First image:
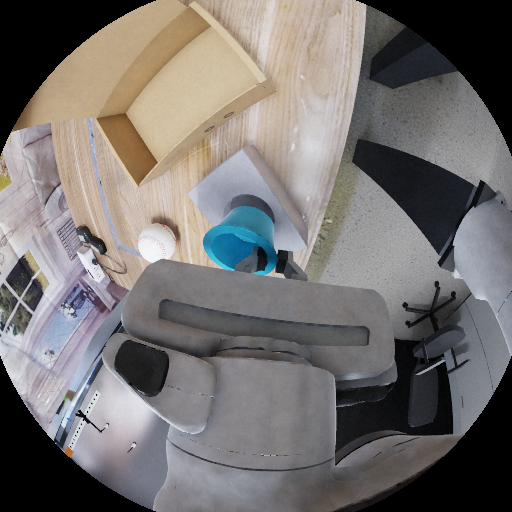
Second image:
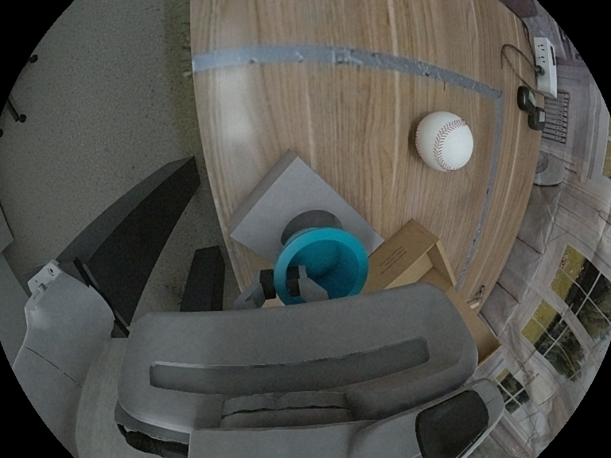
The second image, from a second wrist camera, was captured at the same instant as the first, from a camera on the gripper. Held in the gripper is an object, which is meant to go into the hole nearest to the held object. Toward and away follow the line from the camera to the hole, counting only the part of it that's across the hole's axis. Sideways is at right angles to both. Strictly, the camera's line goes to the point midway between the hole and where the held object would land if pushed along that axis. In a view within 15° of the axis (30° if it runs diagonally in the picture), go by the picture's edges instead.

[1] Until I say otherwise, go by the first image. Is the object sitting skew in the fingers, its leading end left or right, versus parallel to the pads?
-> right
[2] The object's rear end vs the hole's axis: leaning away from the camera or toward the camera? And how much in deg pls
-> 12.1° away
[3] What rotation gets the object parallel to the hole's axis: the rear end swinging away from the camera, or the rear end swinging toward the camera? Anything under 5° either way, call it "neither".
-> toward
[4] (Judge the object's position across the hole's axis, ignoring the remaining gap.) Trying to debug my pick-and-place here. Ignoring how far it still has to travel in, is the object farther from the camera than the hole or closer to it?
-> Closer
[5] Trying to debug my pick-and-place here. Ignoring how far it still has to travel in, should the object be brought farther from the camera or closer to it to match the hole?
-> Farther
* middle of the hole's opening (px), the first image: (248, 219)
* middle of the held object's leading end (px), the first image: (250, 225)
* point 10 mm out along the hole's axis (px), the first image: (245, 223)
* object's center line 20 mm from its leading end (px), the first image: (245, 238)
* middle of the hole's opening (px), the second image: (313, 239)
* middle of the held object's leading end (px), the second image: (311, 255)
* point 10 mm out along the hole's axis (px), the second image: (315, 245)
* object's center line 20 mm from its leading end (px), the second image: (316, 264)
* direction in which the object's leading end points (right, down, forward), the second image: [-0.20, -0.26, 0.94]
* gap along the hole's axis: 20 mm
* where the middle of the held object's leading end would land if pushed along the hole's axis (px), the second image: (306, 244)
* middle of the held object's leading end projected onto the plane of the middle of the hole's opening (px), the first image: (254, 217)
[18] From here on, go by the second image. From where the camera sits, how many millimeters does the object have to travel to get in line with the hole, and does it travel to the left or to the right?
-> 8 mm, to the right
